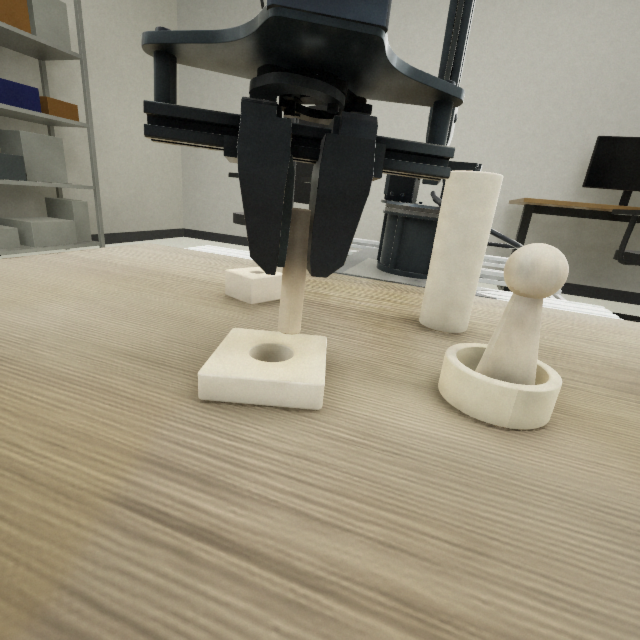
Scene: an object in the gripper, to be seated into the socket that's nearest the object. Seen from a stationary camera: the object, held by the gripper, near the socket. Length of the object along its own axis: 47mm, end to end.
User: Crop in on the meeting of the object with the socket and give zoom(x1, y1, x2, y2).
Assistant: zoom(240, 250, 390, 400)
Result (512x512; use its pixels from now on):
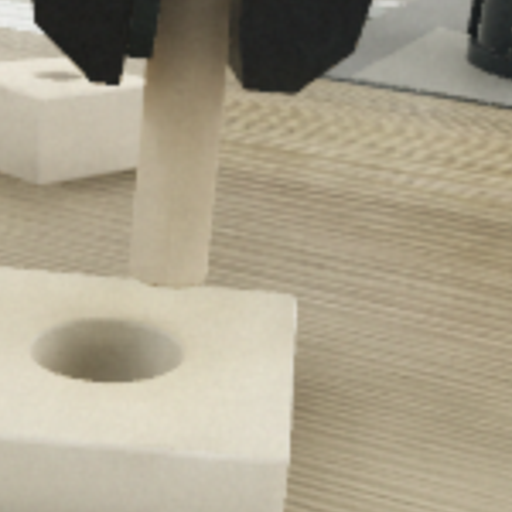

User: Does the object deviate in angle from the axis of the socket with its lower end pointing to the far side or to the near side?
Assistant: near side

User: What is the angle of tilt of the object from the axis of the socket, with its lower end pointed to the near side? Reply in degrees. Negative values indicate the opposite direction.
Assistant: 4

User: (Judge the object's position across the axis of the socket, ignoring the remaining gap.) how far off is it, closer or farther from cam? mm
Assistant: farther, 1.8 mm
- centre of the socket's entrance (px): (107, 346)
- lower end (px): (167, 278)
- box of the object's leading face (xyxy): [128, 266, 205, 290]
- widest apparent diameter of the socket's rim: 153 px
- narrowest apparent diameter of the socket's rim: 63 px
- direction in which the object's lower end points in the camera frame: [-0.11, 0.96, 0.26]
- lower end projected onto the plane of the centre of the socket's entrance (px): (162, 343)
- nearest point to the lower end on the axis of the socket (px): (111, 280)
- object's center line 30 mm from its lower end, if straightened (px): (185, 18)
